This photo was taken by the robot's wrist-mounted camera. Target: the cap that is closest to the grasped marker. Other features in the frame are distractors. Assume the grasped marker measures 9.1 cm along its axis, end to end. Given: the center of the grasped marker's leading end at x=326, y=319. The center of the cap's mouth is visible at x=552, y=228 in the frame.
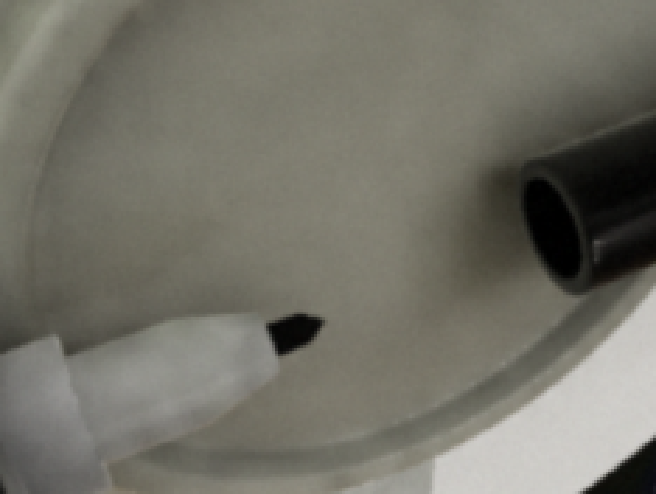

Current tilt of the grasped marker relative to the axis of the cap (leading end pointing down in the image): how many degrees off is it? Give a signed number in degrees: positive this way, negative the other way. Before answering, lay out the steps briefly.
Leading end at x=326, y=319
10 mm back along its center line: x=176, y=377
If it were straight, that would be at x=176, y=377
The difference has a component of 0.5 px up in the image
At about 16.39 px/mm, that's 0.5 / 16.39 = 0.0 mm
Its rear end leans asin(0.0 / 10) = 0° that way
Answer: 0
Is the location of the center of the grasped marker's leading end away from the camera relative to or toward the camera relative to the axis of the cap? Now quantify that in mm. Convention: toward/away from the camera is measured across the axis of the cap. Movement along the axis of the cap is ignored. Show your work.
Leading end at x=326, y=319, cap at x=552, y=228
Gap along the axis ≈ 17.7 mm
Pushed straight in, it lands at x=567, y=223
Its miss has a component of 15.6 px toward the camera
Scale that way ≈ 6.19 px/mm
Offset = 15.6 / 6.19 = 2.5 mm
Answer: 2.5 mm toward
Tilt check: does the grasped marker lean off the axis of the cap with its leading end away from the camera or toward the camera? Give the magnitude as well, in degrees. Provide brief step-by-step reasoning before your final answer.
If it were straight, the grasped marker would be seen about 78° from end-on
It's seen about 78° from end-on
Its rear end leans 78 - 78 = 0°
Answer: 0 deg
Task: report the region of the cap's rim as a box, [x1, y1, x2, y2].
[524, 177, 582, 278]
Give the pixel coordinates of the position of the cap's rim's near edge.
x=574, y=219
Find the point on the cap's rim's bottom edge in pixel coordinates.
x=572, y=279
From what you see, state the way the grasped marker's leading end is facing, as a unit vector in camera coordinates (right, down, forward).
[0.93, -0.34, 0.11]
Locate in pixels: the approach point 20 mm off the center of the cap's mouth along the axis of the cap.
x=286, y=334
